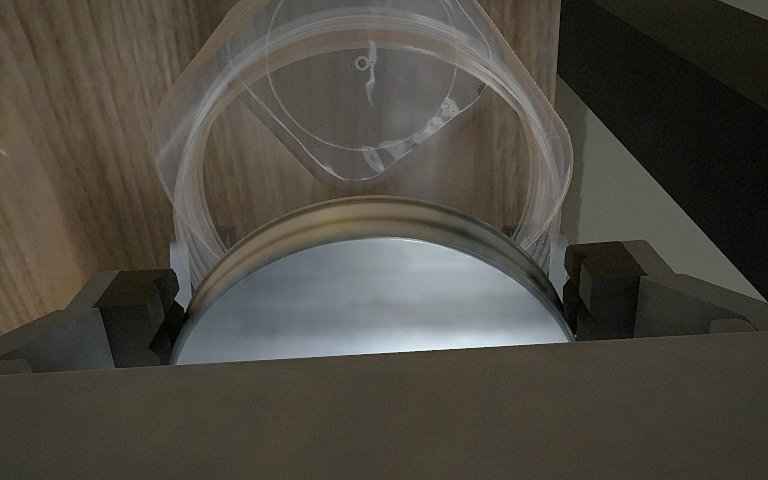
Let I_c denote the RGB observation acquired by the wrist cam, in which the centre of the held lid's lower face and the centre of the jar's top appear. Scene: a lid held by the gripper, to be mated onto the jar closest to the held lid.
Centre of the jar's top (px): (369, 234)
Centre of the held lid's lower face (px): (376, 376)
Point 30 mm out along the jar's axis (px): (373, 326)
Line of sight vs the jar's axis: 29°
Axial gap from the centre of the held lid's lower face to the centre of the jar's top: 5 mm
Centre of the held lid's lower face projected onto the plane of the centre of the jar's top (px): (375, 360)
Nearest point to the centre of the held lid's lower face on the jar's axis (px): (370, 248)
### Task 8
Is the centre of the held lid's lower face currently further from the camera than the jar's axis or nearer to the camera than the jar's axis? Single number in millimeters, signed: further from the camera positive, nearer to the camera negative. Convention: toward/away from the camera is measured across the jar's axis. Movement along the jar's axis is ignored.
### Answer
+32
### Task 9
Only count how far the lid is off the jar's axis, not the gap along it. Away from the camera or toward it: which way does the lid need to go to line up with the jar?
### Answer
toward
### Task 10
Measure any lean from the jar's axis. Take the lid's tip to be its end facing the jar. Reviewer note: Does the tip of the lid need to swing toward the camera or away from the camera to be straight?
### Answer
The tip needs to swing 4° toward the camera.
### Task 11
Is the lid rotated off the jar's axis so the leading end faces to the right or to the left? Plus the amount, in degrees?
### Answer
Right, 1°
